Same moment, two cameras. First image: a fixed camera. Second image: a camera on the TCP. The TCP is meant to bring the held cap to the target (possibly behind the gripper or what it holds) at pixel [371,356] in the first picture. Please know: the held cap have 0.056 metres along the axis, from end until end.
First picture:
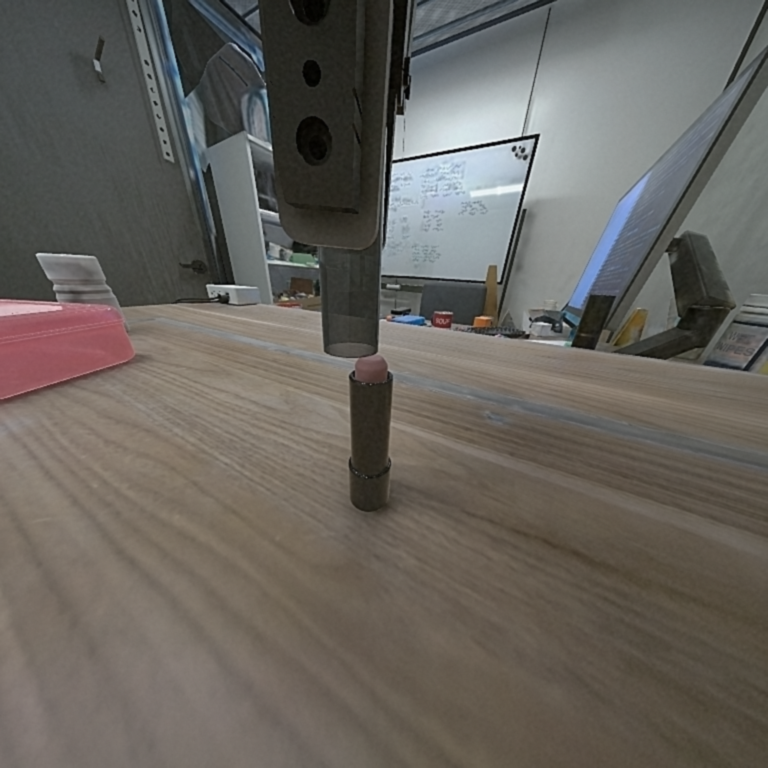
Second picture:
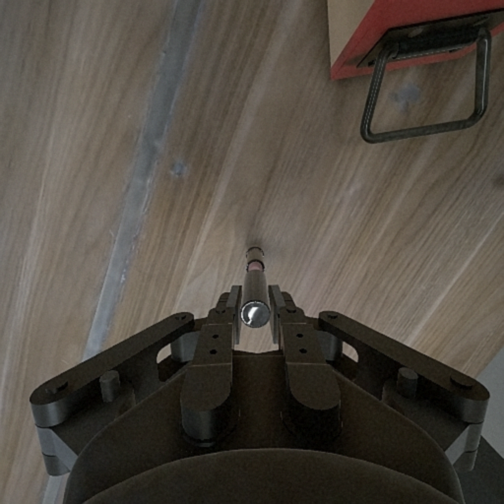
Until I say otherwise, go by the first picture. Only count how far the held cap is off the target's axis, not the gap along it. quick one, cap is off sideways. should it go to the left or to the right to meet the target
to the right

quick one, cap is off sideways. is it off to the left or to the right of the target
to the left

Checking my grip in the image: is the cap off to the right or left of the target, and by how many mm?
Left, 7.0 mm
